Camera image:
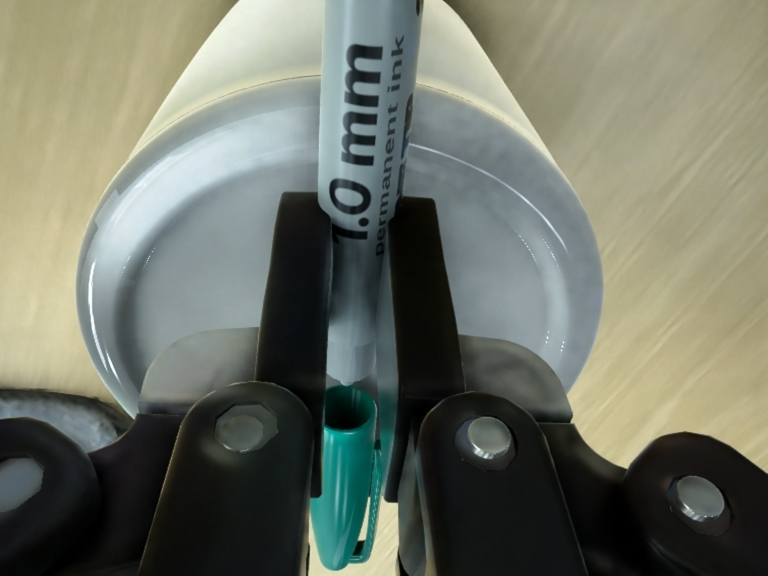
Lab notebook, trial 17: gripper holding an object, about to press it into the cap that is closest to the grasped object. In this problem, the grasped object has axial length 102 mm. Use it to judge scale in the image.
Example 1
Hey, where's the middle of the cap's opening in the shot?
(343, 407)

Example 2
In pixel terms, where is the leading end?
(347, 382)

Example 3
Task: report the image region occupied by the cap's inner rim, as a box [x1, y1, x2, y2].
[314, 387, 372, 429]

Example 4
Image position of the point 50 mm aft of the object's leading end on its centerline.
(362, 151)

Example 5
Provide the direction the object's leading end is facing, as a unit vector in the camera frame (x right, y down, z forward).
[-0.08, 0.69, 0.72]

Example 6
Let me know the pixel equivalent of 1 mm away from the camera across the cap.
4.0

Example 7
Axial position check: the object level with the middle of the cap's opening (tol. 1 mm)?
No

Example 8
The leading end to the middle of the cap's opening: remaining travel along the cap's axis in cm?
0.7 cm

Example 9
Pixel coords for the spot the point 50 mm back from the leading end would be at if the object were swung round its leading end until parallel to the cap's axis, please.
(361, 122)

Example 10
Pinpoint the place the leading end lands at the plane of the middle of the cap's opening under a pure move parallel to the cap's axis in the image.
(345, 409)

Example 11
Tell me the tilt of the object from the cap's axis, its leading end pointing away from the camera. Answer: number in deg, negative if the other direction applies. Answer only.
+9

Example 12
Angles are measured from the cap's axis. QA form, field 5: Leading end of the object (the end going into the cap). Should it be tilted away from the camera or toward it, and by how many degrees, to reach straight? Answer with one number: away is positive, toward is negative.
-9°

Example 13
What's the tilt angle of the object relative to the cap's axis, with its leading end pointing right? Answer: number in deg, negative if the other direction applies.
0
